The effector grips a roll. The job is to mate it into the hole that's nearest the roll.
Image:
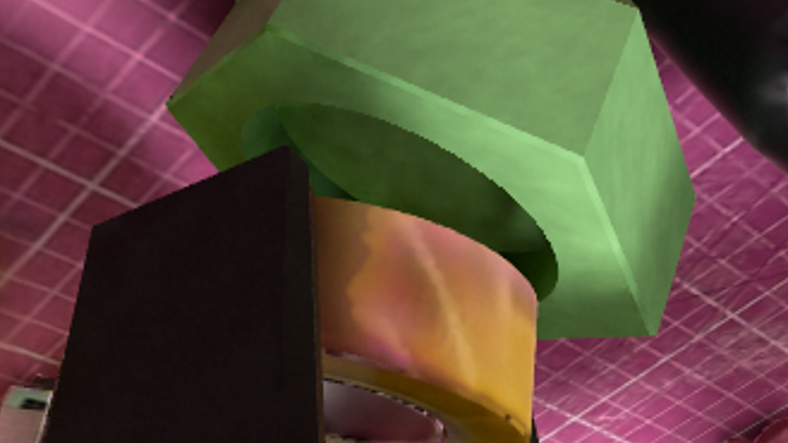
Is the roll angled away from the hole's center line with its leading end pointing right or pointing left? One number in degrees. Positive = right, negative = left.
-15

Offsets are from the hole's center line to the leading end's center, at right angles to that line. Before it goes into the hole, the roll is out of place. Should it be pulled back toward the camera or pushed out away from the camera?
Pushed out

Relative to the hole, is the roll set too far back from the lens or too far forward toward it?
Too far forward toward the lens, 4.5 mm.

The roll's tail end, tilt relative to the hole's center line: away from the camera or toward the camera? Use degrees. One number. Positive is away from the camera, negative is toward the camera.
-2

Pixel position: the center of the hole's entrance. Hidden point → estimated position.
[388, 213]

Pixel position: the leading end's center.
[351, 278]

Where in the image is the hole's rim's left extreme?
[240, 135]

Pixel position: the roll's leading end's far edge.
[327, 329]

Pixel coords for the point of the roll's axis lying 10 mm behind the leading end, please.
[336, 358]

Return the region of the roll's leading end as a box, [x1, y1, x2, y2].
[176, 192, 537, 343]

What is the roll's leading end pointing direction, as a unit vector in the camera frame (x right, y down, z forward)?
[0.21, -0.80, 0.56]

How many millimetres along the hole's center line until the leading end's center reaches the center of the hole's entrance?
12.2 mm

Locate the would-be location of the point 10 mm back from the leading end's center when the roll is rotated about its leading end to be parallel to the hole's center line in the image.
[314, 350]

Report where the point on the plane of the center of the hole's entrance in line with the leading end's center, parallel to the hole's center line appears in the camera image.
[390, 198]

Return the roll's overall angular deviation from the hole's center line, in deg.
16°
